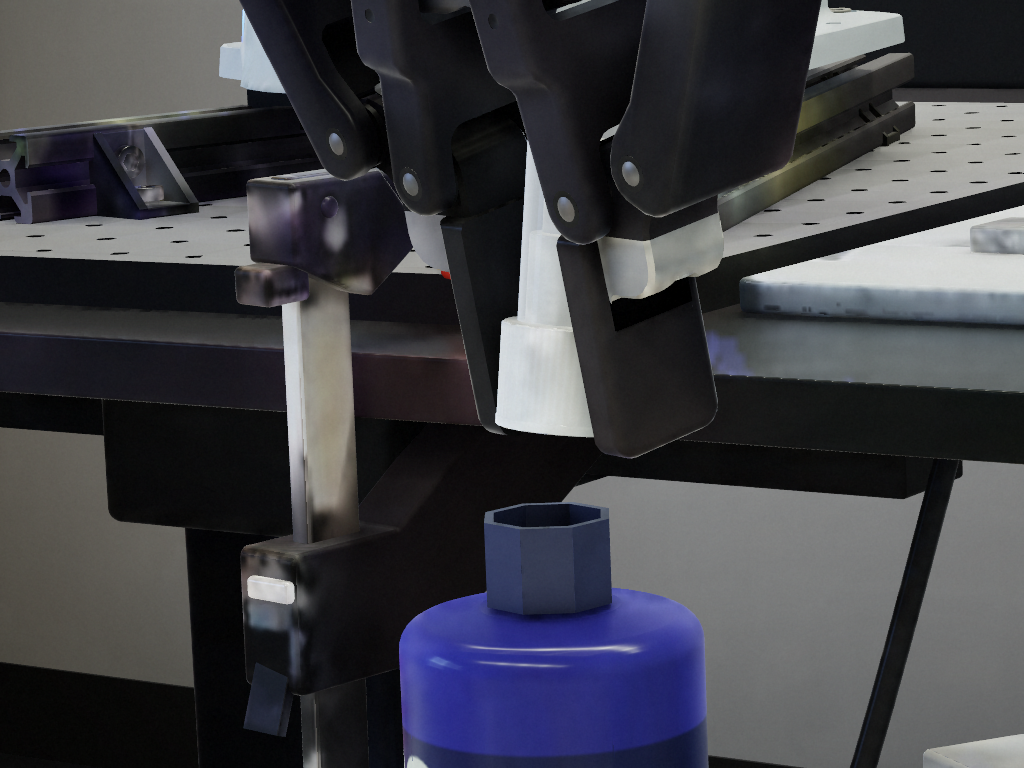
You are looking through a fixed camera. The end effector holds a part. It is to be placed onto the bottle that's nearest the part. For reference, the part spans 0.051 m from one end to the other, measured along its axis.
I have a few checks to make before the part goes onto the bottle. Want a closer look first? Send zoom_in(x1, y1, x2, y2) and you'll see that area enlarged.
zoom_in(390, 280, 760, 650)
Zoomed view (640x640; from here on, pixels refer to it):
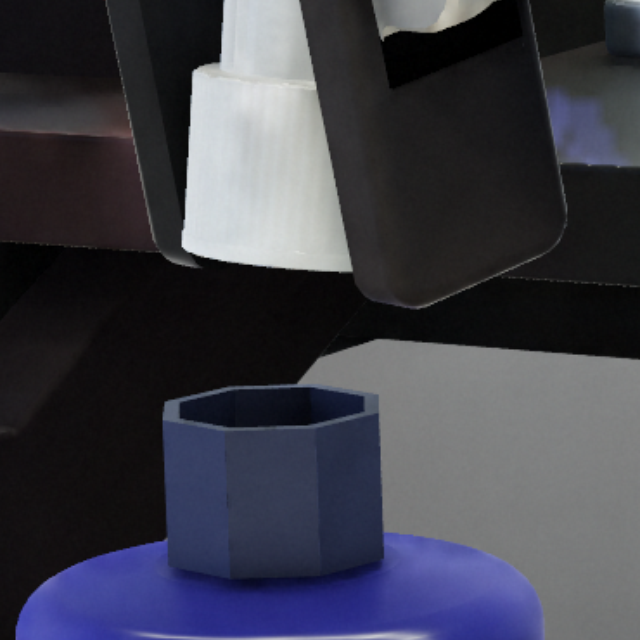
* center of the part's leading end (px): (328, 254)
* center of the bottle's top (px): (271, 406)
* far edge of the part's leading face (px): (326, 238)
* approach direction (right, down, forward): [0.04, 0.98, 0.17]
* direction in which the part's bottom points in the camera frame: [-0.05, 0.99, 0.10]
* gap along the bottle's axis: 15 mm
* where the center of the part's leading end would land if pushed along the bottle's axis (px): (333, 411)
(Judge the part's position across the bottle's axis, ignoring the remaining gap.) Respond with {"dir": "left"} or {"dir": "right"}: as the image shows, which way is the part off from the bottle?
{"dir": "right"}
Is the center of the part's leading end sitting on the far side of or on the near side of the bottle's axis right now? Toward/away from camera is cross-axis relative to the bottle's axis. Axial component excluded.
near side
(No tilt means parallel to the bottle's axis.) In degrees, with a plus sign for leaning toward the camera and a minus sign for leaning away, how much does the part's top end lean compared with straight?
-4°
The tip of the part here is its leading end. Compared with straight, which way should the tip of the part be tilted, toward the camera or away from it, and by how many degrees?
Away from the camera, 4°
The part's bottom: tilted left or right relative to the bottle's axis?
left
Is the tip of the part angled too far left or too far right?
Too far left
